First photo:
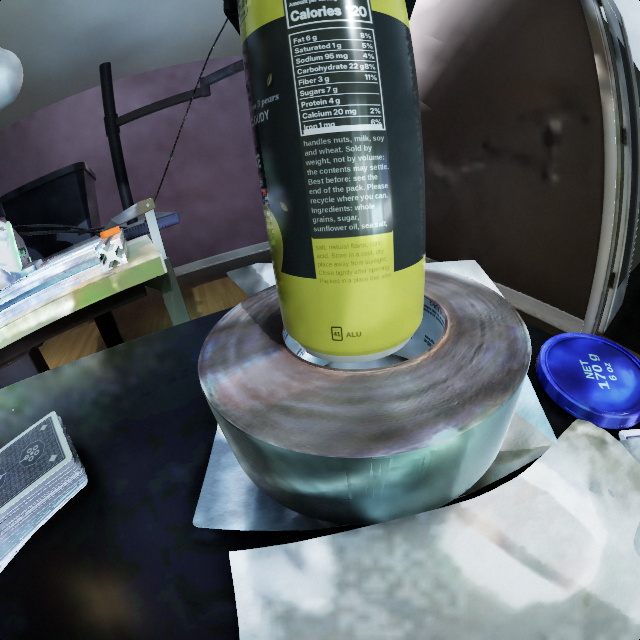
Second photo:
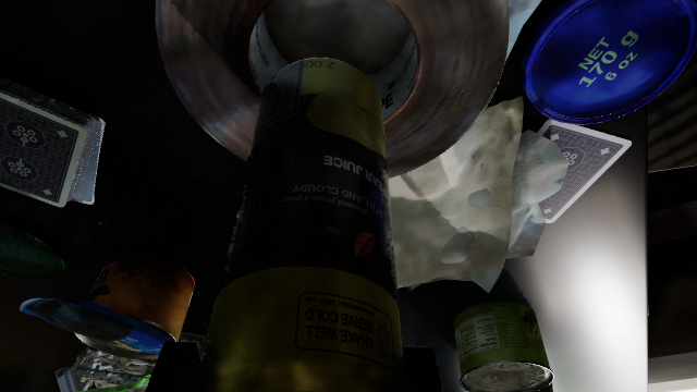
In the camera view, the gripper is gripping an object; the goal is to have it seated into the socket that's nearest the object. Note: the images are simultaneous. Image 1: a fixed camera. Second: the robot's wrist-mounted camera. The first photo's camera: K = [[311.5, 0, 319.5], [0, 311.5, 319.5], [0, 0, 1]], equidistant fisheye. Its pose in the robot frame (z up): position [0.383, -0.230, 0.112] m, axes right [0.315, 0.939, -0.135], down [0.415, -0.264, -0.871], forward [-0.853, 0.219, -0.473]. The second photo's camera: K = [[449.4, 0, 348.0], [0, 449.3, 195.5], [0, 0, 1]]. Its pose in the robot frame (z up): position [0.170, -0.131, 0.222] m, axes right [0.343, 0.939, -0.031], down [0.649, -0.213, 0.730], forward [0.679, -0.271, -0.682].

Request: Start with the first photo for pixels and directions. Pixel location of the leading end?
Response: [353, 327]
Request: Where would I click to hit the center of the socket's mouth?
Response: [362, 318]
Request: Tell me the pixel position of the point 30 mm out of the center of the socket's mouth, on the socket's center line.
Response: [357, 256]
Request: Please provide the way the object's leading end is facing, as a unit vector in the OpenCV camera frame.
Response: [0.11, 0.87, 0.48]
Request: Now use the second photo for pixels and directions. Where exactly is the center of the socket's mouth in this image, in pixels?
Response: [332, 66]
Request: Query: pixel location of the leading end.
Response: [322, 103]
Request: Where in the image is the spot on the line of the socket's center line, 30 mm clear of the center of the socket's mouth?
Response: [328, 106]
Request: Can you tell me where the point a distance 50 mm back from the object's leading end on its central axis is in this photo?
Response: [317, 178]
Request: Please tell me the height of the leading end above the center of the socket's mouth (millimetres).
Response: 5.1 mm
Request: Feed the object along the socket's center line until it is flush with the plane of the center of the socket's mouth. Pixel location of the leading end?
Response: [323, 96]
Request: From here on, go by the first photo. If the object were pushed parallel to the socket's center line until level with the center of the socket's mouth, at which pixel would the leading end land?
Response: [354, 338]
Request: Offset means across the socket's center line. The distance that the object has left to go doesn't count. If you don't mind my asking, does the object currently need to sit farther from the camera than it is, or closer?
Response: farther
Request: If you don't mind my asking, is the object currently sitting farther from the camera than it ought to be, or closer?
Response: closer
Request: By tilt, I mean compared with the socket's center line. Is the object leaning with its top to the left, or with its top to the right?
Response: Top to the right
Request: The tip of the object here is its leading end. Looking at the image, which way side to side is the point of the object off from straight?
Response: Left
